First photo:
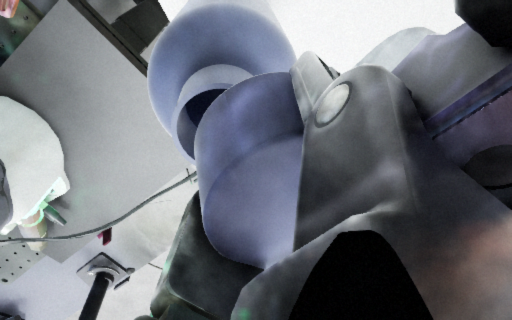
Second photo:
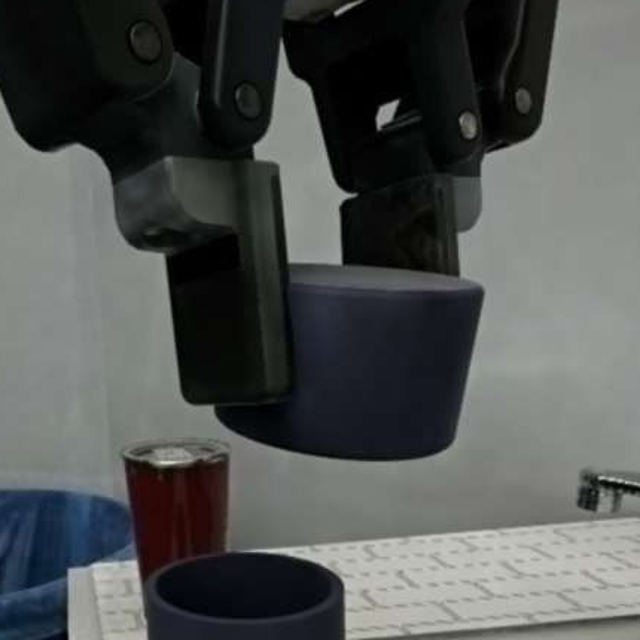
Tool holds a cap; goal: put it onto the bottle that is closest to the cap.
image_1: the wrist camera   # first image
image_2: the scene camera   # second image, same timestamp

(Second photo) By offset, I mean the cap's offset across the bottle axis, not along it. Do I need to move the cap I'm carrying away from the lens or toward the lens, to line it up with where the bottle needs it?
I need to move it toward the lens.

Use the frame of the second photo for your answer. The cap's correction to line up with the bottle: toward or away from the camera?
Toward

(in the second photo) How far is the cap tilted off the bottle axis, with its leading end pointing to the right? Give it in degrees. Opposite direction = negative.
-8

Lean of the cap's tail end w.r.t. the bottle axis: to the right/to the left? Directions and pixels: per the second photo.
Right

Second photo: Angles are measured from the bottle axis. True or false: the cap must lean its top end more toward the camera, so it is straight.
False

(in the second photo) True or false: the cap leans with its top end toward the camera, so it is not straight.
True
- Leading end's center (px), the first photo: (270, 142)
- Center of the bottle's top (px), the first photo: (221, 131)
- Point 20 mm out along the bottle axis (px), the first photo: (219, 160)
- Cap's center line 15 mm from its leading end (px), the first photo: (285, 176)
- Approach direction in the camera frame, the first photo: [-0.05, -0.53, 0.85]
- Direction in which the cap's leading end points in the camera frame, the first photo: [-0.21, -0.60, 0.77]
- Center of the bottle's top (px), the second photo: (241, 583)
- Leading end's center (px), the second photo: (328, 423)
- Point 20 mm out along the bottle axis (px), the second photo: (237, 479)
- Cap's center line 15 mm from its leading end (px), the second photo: (340, 344)
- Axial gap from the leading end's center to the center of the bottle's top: 28.5 mm
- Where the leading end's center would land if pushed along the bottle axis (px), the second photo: (331, 569)
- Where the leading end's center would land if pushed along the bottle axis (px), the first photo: (263, 102)
